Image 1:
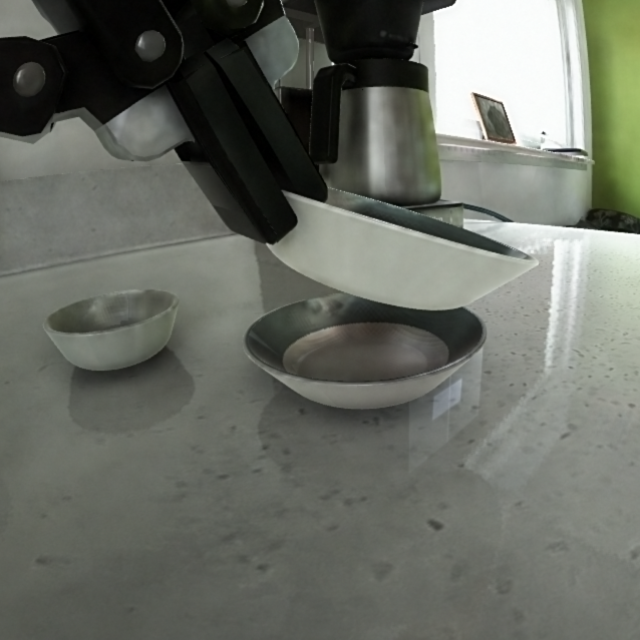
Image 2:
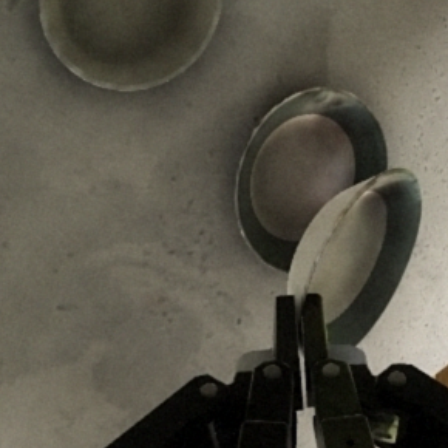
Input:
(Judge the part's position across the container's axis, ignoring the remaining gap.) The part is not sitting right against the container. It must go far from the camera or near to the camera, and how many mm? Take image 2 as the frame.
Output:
Far from the camera, by 2.8 mm.

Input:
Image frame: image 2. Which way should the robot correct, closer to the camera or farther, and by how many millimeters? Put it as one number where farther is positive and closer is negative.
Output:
+2.8 mm

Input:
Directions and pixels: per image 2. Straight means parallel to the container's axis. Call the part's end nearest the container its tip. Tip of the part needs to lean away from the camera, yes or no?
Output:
Yes

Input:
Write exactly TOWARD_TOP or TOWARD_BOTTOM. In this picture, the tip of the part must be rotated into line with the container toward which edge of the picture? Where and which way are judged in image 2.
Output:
TOWARD_BOTTOM

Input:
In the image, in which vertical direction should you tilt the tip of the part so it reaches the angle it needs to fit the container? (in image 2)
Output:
Down

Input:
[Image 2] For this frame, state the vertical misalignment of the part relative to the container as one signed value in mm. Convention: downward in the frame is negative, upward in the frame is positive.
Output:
-27.2 mm

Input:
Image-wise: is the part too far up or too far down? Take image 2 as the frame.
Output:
Too far down

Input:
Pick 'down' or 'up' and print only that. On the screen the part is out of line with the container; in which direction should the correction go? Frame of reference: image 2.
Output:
up
